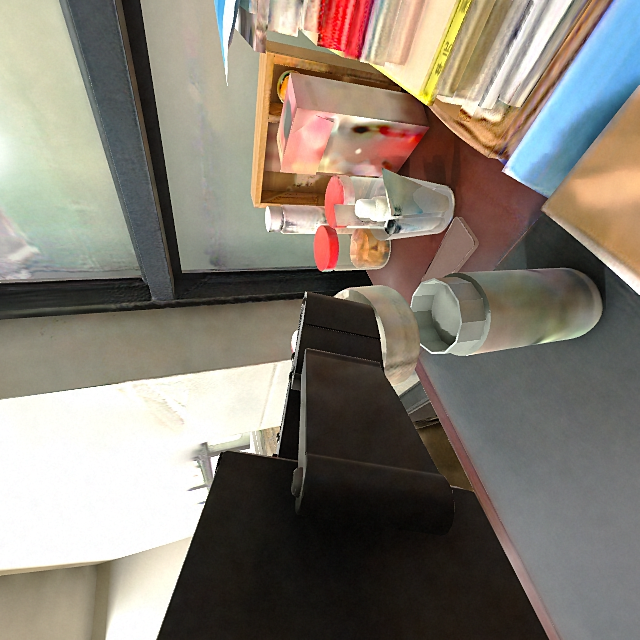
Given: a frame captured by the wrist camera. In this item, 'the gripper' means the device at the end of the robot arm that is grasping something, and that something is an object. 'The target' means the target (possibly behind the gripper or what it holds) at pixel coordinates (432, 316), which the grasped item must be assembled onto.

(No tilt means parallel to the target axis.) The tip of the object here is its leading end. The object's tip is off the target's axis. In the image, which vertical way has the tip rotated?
Up

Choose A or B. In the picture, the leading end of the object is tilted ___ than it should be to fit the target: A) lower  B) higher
B

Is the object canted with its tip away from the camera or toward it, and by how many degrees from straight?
Tip away from the camera, 11°

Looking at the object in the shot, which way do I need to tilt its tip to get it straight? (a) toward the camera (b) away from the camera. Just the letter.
a

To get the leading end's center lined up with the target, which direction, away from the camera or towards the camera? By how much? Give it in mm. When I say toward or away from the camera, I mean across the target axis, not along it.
17.6 mm away

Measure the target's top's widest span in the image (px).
76

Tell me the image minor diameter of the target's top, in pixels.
51

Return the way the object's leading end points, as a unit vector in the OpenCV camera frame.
[0.85, -0.10, 0.52]

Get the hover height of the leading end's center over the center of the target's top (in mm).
54.9

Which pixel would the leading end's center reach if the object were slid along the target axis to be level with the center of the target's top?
x=451, y=327

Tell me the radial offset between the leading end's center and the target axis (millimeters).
19.6
